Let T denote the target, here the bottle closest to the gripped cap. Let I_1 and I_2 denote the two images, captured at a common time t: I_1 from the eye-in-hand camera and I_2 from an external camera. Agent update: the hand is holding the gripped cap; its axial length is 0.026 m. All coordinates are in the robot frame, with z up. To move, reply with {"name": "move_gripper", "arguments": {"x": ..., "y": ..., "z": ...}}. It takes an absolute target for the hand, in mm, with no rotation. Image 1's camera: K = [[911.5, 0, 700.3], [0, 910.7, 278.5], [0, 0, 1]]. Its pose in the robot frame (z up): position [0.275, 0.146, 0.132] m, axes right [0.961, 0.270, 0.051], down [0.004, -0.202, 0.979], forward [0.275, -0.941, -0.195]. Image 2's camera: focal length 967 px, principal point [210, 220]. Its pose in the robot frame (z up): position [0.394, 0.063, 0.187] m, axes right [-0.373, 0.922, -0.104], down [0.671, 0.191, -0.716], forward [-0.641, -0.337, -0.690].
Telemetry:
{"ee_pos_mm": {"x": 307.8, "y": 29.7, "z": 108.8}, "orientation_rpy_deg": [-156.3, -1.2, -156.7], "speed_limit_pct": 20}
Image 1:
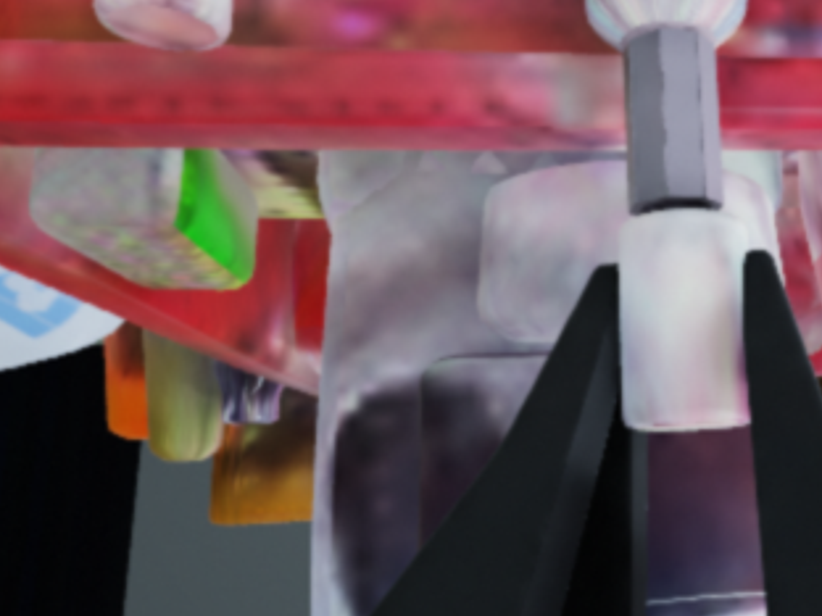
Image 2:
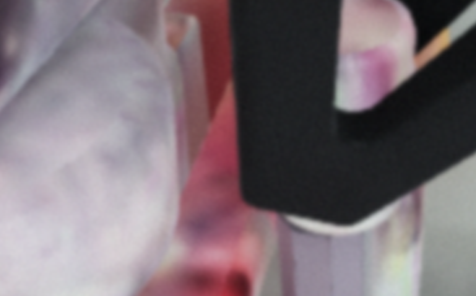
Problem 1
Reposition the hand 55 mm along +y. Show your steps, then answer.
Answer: Now at {"x": 307.8, "y": 29.7, "z": 108.8}
Move by {"x": 0.0, "y": 55.0, "z": 0.0}
x: 307.8 + 0.0 = 307.8
y: 29.7 + 55.0 = 84.7
z: 108.8 + 0.0 = 108.8
Final answer: {"name": "move_gripper", "arguments": {"x": 307.8, "y": 84.7, "z": 108.8}}

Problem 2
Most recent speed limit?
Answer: 20%
